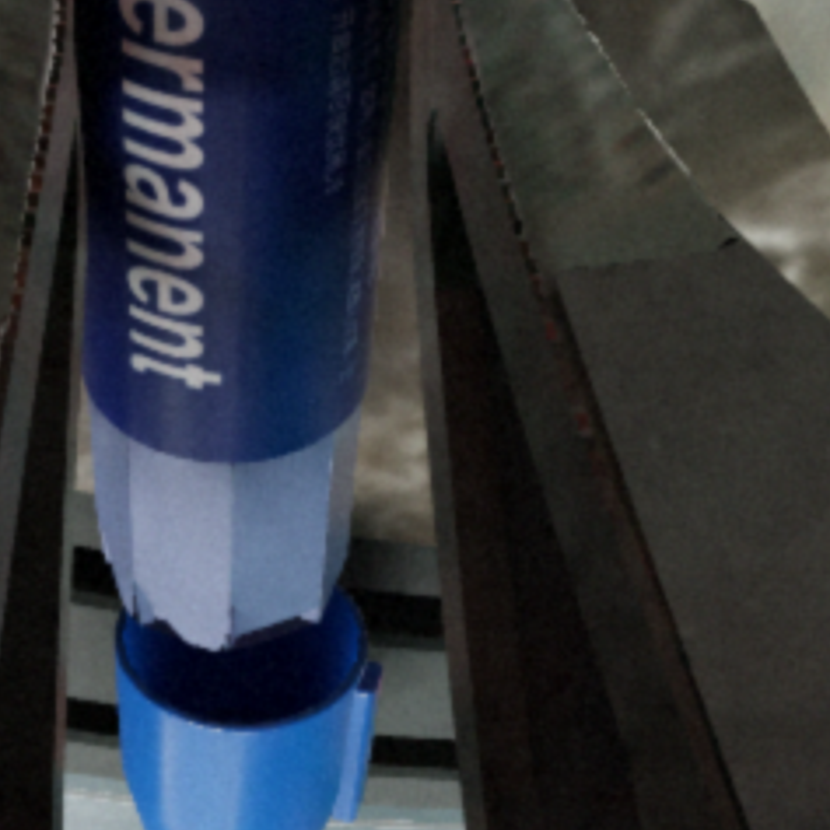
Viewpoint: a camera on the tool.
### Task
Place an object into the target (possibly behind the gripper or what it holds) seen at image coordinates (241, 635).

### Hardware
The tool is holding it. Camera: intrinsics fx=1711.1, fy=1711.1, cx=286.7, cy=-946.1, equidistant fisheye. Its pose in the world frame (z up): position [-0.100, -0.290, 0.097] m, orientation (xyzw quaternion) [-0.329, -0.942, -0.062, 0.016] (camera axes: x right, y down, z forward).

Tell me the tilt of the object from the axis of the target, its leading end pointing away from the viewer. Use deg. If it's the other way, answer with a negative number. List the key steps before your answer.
If it were straight, the object would be seen about 36° from end-on
It's seen about 33° from end-on
Its tail end leans 36 - 33 = 3° toward the viewer, so its leading end points away from the viewer
Answer: 3
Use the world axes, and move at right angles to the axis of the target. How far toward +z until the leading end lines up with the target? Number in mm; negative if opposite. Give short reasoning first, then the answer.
Move to the right ≈ 1.5 mm, along [-0.76, 0.65, 0.08]
Move away from the viewer ≈ 1.7 mm, along [-0.03, 0.08, -1.00]
z: 1.5 × 0.08 + 1.7 × -1.0 = -1.6 mm
Answer: -1.6
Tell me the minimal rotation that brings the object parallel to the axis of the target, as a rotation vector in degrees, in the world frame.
[2, -2, -1]
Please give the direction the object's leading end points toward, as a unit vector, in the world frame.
[0.64, 0.77, -0.02]
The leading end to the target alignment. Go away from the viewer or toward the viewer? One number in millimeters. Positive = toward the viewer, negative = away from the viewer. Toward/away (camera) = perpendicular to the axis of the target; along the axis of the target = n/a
-1.7
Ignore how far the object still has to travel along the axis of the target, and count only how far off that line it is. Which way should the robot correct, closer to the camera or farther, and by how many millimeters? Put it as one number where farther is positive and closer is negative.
+1.7 mm
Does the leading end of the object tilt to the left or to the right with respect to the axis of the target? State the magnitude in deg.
1° right
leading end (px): (225, 560)
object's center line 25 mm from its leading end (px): (227, 380)
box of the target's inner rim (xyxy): [123, 555, 358, 721]
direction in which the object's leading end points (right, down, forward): [-0.03, 0.99, 0.12]
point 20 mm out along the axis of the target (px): (247, 505)
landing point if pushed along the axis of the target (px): (222, 649)
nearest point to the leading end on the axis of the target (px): (245, 546)
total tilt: 3°
